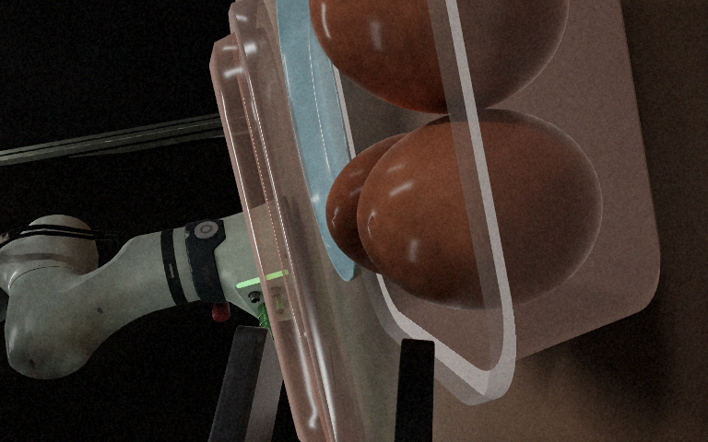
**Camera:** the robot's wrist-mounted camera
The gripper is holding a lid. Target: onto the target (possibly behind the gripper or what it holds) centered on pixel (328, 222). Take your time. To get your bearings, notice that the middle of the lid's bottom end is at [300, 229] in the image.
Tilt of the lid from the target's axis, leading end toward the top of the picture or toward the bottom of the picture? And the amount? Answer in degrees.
1° up
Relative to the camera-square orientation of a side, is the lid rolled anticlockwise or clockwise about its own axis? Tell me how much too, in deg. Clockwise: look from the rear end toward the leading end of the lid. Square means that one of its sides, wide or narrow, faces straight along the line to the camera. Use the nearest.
8° clockwise
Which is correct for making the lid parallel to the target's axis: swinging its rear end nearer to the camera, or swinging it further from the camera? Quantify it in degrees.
1° nearer
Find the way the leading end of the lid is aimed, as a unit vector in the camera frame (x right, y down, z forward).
[0.96, -0.23, 0.16]
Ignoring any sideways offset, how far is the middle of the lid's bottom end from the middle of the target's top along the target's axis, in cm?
0.7 cm
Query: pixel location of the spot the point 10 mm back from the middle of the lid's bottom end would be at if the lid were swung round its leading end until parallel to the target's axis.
[263, 237]
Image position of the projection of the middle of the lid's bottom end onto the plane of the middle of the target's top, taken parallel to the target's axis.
[327, 223]
